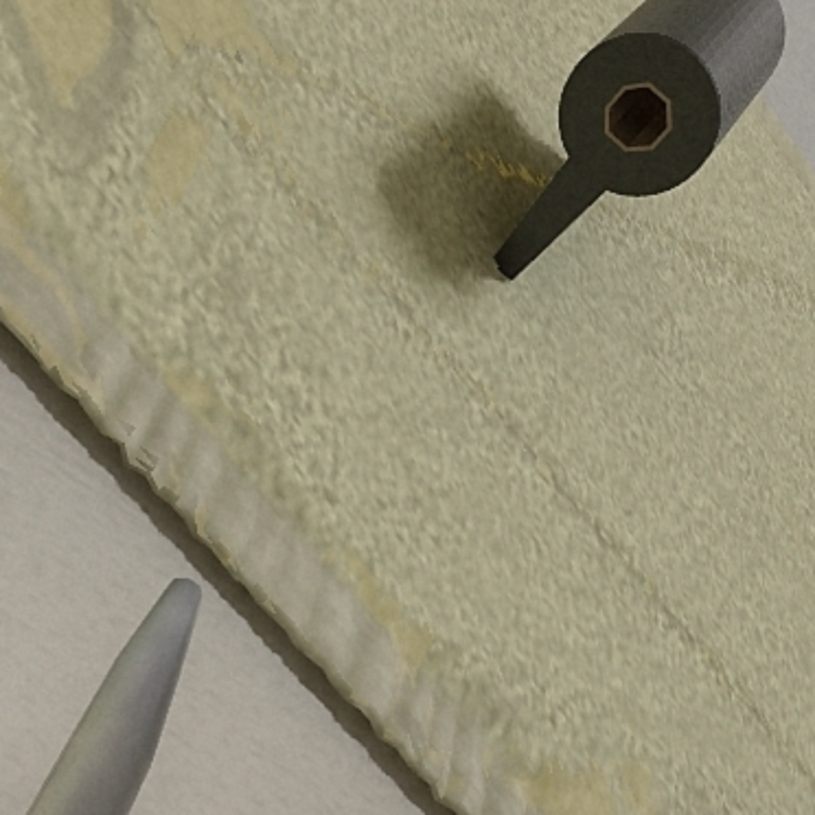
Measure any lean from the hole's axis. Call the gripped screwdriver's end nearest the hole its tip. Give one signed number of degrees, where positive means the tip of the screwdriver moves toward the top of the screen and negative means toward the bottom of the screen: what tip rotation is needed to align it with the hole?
-12

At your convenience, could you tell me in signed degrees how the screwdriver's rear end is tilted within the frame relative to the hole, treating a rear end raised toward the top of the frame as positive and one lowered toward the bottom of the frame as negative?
-12°

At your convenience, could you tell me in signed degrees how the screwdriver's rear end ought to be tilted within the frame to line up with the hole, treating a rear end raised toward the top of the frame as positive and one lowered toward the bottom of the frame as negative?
+12°

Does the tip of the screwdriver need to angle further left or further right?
Further right

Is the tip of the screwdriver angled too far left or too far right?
Too far left

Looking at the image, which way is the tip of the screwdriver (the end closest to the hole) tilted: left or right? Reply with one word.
left

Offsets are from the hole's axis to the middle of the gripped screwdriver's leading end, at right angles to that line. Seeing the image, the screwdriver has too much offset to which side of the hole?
The right

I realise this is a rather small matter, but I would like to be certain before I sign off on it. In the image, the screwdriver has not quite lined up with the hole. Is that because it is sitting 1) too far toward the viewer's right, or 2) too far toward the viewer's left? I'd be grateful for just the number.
1

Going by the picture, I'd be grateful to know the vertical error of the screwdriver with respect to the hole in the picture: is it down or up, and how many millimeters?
Up, 3.4 mm

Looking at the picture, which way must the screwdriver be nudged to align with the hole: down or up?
Down

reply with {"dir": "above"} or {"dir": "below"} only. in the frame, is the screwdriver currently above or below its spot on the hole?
{"dir": "above"}
